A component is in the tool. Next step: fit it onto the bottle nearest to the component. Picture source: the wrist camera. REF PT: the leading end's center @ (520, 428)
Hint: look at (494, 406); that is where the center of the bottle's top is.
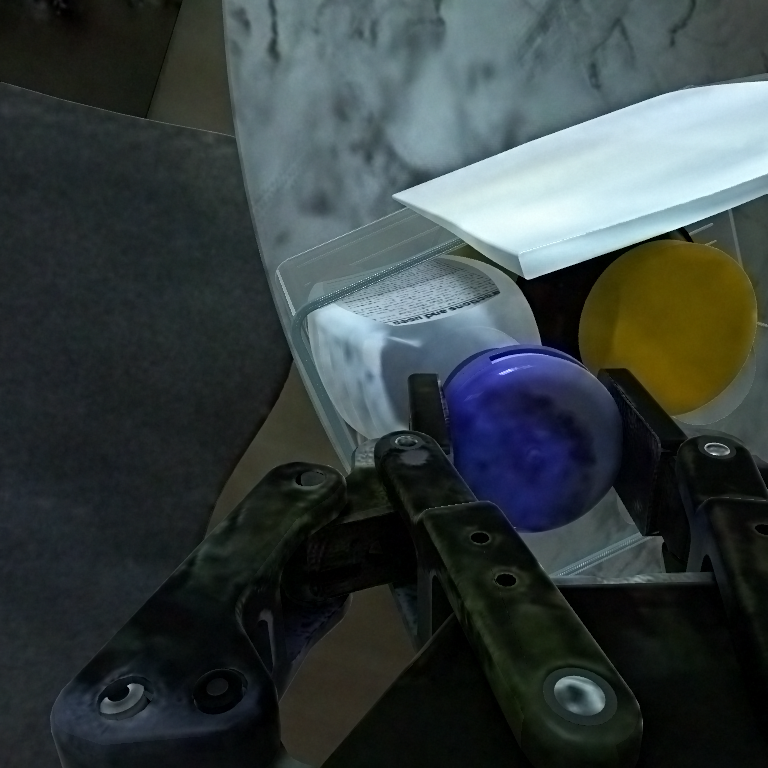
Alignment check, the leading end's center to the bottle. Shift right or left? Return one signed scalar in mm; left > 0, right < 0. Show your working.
Leading end at (520, 428), bottle at (494, 406)
Gap along the axis ≈ 16.6 mm
Pushed straight on, it lands at (494, 405)
Its miss has a component of 0.3 px right
Scale that way ≈ 3.77 px/mm
Offset = 0.3 / 3.77 = 0.1 mm
So: 0.1
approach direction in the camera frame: [-0.21, -0.29, 0.93]
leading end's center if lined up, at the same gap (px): (520, 429)
